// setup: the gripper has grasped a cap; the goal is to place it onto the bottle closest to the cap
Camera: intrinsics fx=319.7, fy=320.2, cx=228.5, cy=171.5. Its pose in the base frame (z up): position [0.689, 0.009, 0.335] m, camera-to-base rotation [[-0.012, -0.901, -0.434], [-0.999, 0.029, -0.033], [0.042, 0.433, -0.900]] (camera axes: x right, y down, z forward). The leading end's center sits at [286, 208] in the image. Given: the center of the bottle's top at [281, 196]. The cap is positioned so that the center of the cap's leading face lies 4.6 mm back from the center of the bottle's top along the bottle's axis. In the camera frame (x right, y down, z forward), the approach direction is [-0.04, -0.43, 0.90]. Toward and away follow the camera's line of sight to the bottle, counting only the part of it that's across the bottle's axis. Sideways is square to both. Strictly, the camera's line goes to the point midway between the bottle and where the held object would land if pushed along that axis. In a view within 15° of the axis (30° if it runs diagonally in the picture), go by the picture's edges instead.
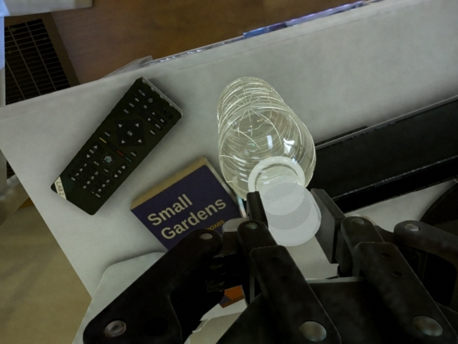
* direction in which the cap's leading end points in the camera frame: [-0.02, -0.38, 0.93]

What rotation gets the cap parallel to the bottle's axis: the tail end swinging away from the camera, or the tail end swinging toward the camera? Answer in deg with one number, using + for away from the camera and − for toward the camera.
4

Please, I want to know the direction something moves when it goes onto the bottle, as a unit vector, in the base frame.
[0.00, 0.00, -1.00]

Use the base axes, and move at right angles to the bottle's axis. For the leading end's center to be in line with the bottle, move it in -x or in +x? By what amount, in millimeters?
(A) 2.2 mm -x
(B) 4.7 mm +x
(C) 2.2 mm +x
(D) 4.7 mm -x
B

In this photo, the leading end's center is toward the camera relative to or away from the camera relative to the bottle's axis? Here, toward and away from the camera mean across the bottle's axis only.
away

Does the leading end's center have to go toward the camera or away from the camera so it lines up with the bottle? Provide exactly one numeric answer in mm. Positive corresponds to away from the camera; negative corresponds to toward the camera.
-5.1

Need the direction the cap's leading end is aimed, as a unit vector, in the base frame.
[-0.06, -0.02, -1.00]
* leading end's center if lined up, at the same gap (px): [283, 200]
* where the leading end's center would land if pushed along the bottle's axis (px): [284, 203]
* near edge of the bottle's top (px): [274, 176]

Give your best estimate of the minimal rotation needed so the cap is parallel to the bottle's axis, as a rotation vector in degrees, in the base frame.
[1, -4, 0]
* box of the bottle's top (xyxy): [258, 175, 304, 215]
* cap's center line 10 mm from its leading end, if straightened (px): [290, 219]
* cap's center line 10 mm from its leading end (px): [290, 218]
